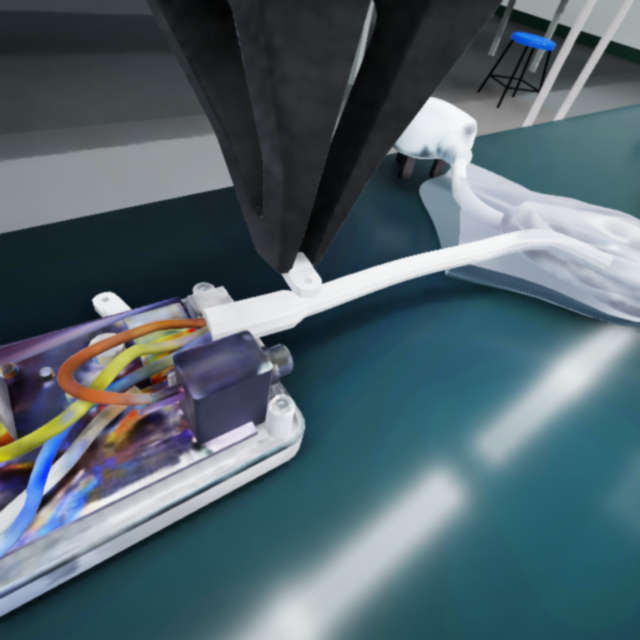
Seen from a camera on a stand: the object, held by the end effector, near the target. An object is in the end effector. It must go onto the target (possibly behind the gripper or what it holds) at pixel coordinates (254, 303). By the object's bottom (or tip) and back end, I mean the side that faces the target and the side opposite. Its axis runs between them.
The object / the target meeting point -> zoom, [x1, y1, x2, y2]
[150, 160, 390, 400]
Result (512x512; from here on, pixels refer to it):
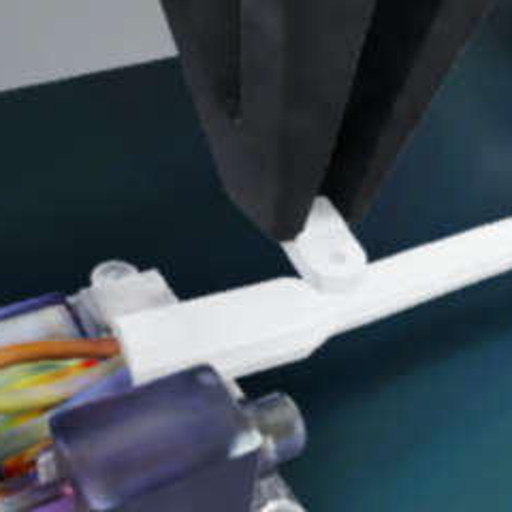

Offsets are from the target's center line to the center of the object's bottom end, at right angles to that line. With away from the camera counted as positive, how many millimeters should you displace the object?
-3.6 mm

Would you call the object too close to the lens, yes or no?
No

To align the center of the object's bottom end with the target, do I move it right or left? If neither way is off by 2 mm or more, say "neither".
Left

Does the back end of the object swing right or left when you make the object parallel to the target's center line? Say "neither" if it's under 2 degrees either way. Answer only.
neither
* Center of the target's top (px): (222, 306)
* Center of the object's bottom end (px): (308, 239)
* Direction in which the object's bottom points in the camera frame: [-0.17, 0.68, 0.72]
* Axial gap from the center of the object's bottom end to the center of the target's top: 10.2 mm
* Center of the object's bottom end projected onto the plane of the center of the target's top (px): (300, 296)
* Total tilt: 1.2 degrees
